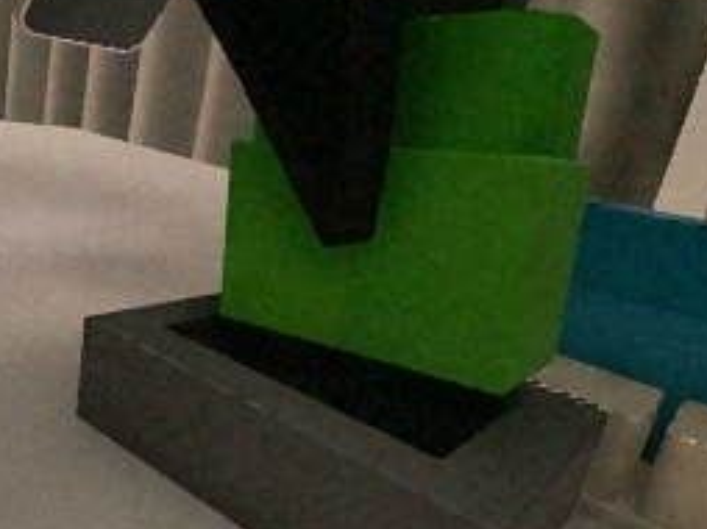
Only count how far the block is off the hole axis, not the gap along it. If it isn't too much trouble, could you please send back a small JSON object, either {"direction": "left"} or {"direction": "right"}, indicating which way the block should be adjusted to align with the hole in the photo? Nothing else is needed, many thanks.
{"direction": "left"}

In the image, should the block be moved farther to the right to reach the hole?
No

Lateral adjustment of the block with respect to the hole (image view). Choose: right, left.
Left

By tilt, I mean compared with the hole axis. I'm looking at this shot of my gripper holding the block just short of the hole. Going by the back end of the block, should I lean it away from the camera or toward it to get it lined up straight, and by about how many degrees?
Toward the camera, 3°

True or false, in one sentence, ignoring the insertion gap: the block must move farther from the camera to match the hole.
False, it must not move farther from the camera.

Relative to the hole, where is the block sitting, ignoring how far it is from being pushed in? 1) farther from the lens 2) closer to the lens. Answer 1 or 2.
1

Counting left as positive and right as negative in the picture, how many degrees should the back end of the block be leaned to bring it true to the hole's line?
-6°

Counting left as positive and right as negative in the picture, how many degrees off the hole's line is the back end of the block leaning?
6°
